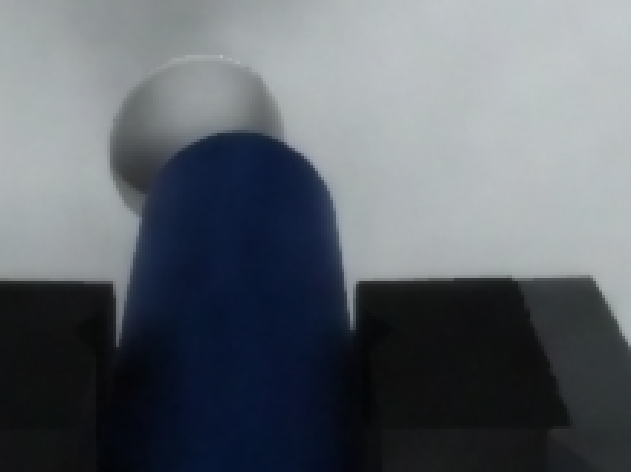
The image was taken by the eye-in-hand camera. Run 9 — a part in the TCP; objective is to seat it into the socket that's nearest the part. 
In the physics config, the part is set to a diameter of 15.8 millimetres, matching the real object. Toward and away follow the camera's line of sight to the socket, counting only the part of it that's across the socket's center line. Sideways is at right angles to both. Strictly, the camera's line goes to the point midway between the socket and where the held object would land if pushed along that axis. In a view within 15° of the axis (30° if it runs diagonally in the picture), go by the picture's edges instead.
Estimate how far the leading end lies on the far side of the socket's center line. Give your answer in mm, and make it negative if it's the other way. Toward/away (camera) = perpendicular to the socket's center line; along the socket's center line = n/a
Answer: 0.0
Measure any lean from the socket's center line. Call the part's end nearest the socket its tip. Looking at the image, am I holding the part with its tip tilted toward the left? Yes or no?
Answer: No
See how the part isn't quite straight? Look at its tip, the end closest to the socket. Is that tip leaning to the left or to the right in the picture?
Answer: Right
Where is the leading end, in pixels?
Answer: (238, 226)
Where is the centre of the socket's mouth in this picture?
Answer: (198, 144)
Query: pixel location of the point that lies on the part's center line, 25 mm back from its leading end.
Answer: (235, 416)
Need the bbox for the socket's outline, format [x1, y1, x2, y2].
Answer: [110, 56, 283, 233]
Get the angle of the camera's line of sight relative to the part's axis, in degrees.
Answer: 25°
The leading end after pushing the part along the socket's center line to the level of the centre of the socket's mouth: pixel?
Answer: (198, 145)
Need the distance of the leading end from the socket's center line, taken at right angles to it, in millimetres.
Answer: 0.0 mm
